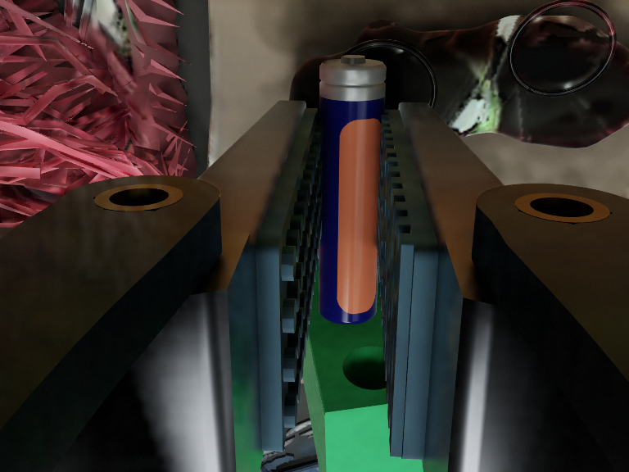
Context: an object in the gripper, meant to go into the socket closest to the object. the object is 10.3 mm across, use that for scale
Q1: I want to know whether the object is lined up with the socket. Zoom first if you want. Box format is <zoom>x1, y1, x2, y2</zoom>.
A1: <zoom>130, 20, 510, 400</zoom>
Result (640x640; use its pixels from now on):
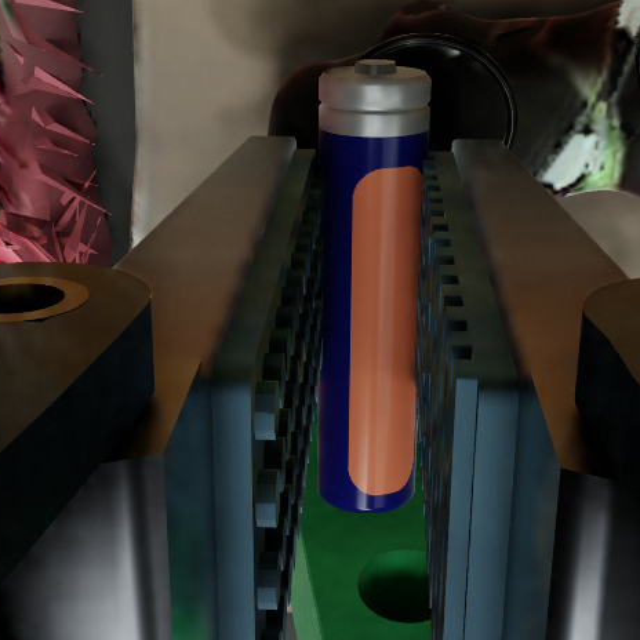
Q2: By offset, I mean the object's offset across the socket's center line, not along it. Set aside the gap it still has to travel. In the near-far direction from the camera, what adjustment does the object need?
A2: Move it farther from the camera.
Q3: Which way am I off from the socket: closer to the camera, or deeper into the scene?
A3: Closer to the camera.
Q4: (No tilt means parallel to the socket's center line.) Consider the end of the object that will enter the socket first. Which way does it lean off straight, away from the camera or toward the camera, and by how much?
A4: Toward the camera, 14°
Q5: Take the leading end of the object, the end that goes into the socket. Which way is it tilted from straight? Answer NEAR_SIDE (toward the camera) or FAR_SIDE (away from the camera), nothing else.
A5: NEAR_SIDE
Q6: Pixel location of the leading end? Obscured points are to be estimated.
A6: (365, 492)
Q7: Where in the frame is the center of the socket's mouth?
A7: (407, 585)
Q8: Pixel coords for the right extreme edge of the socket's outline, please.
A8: (457, 586)
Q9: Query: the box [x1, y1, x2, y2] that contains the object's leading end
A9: [317, 470, 414, 516]
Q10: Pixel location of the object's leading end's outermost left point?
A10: (317, 491)
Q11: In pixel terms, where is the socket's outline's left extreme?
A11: (357, 583)
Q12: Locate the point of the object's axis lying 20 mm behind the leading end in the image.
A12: (369, 314)
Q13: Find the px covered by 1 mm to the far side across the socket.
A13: 6.5
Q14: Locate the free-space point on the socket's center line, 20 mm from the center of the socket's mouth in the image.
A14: (411, 448)
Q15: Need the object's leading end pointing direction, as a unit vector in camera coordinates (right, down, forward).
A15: [0.00, 0.93, 0.37]
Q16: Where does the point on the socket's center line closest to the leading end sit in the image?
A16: (410, 489)
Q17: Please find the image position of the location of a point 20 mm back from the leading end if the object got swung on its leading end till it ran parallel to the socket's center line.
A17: (365, 335)
